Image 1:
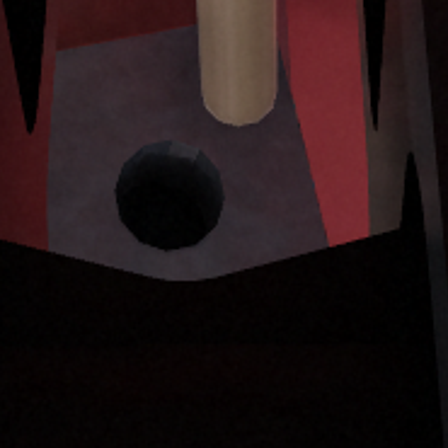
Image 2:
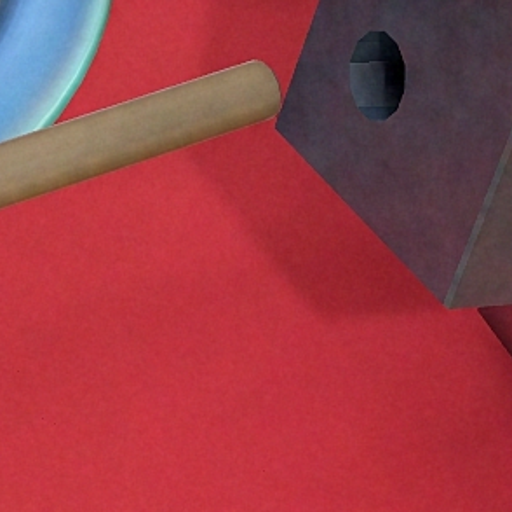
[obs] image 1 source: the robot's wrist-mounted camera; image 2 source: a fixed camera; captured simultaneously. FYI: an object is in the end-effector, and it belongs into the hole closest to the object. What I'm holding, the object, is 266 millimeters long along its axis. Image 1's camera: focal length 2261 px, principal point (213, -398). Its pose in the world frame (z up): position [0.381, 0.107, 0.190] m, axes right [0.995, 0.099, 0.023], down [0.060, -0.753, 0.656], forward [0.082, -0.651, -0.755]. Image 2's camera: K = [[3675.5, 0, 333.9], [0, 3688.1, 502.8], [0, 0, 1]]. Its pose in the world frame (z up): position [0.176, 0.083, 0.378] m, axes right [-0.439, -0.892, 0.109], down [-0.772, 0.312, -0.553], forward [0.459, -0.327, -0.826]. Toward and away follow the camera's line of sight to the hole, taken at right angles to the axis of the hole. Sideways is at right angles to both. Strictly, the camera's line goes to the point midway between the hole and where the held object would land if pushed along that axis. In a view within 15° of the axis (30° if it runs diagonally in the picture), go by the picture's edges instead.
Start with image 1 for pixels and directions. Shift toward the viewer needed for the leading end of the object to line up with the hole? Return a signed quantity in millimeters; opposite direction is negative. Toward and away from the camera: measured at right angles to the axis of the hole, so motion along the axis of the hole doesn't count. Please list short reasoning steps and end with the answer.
Image 1: leading end at (239, 94), hole at (169, 194)
Image 2: leading end at (266, 88), hole at (377, 75)
Let g be the gap along the axis, d the offset away from image 1's camera, and s the offset to the right in image 1
s ≈ 2.6 mm
In image 1 it looks 10.3 mm out along the axis: 0.24 g + 0.97 d - 0.02 s = 10.3
In image 2 it looks 12.3 mm out along the axis: 0.78 g + 0.57 d + 0.25 s = 12.3
Solving: g = 8.7 mm, d = 8.5 mm
Final answer: +8.5

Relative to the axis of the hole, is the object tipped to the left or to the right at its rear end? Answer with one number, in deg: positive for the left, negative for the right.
+11

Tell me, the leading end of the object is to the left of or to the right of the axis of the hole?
right

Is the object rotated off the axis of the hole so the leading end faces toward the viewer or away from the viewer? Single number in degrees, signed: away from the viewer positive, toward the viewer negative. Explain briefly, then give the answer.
Leading end at (239, 94)
10 mm back along its center line: (237, 38)
If it were straight, that would be at (252, 62)
The difference has a component of 18.7 px away from the viewer
At about 11.22 px/mm, that's 18.7 / 11.22 = 1.7 mm
Its rear end leans asin(1.7 / 10) = 10° that way, so its leading end points toward the viewer
Final answer: -10

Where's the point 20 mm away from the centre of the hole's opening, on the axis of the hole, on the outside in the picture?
(189, 138)

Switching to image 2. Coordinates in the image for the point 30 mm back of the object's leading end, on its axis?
(38, 163)

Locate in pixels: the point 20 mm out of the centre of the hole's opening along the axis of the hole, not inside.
(230, 79)

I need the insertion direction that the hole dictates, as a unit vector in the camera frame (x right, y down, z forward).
[0.79, -0.09, 0.60]

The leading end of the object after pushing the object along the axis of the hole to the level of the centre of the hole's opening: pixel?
(328, 86)

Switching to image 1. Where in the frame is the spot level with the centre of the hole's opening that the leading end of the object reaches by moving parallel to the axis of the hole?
(229, 119)
